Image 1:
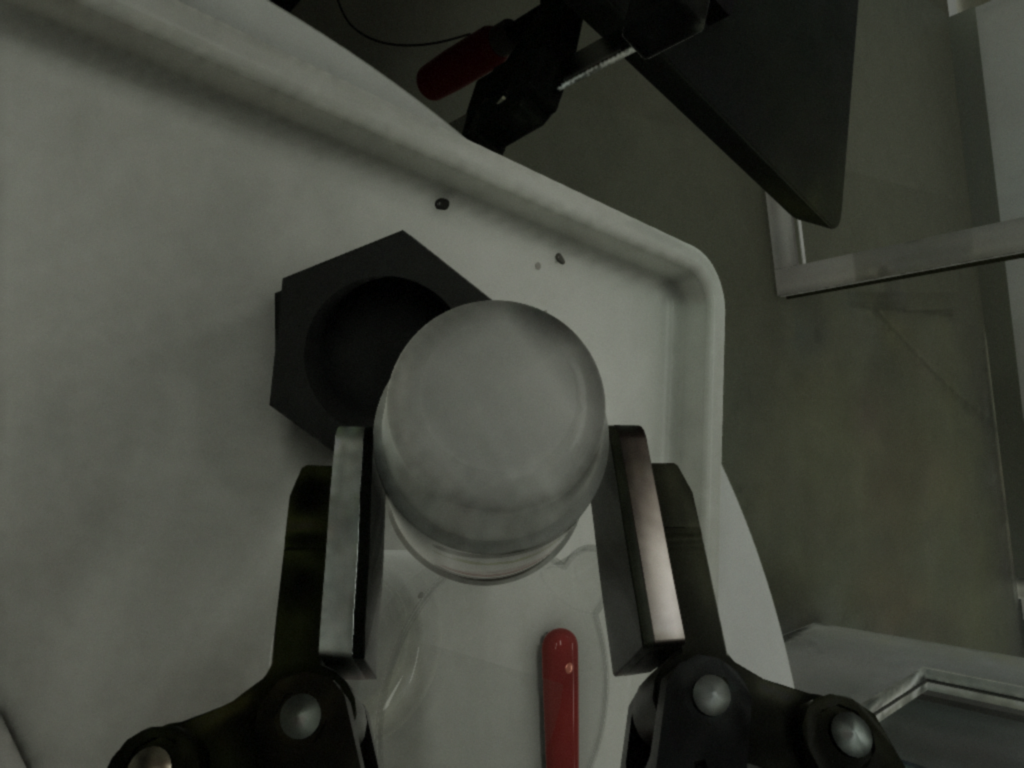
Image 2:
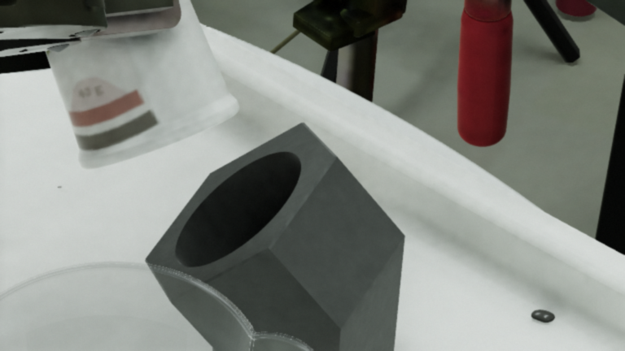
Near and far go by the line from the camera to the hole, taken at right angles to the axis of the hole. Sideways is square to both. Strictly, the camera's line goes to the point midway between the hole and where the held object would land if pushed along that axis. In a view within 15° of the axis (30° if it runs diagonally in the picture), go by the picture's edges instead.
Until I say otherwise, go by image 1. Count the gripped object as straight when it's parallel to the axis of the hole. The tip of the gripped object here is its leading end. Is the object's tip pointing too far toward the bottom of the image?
Yes
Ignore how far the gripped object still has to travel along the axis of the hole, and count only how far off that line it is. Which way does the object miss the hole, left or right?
right
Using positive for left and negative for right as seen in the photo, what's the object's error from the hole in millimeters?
-27 mm
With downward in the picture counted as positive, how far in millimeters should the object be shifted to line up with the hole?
-24 mm
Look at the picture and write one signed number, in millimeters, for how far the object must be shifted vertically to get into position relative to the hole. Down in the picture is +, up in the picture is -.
-24 mm
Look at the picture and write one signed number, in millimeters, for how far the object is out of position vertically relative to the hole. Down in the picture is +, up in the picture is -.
+24 mm
